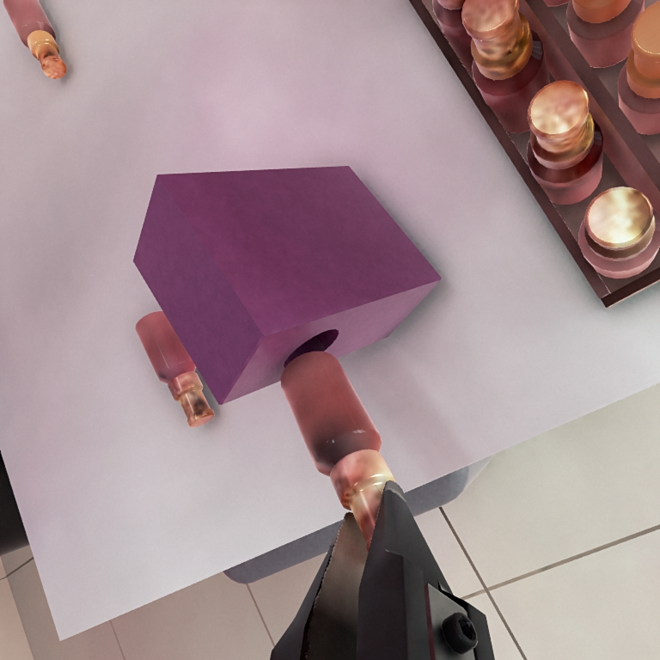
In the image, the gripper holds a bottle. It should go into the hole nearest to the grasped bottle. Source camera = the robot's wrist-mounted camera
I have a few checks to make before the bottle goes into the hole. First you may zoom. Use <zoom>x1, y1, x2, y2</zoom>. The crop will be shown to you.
<zoom>210, 240, 530, 560</zoom>
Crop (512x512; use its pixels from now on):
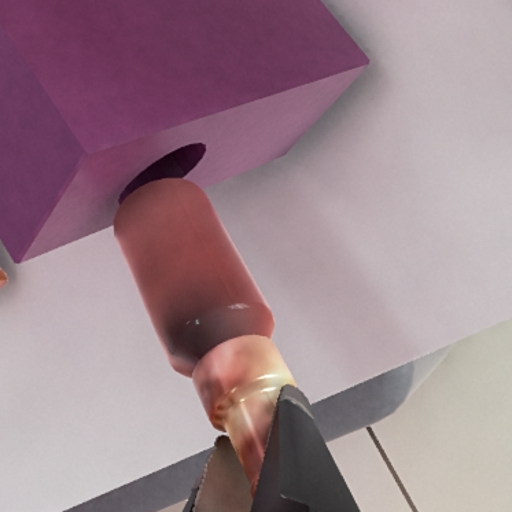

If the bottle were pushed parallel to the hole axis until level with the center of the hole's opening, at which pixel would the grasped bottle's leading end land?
(143, 188)

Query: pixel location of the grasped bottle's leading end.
(157, 209)

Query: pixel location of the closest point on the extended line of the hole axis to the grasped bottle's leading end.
(177, 196)

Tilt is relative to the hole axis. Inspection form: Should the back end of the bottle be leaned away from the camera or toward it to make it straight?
The back end should be leaned 25.7° away from the camera.

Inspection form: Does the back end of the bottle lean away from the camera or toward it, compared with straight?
The back end leans 25.7° toward the camera.

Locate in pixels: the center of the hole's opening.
(163, 175)

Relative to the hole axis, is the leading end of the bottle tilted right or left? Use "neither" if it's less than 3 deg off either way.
right

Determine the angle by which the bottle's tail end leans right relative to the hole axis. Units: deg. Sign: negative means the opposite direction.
-5.9

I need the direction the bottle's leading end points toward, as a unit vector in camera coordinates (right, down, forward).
[-0.36, -0.63, 0.68]

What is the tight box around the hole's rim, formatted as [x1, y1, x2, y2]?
[118, 143, 205, 206]

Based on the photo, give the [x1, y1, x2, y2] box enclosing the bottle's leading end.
[111, 173, 202, 243]

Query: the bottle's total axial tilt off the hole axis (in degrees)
26.4
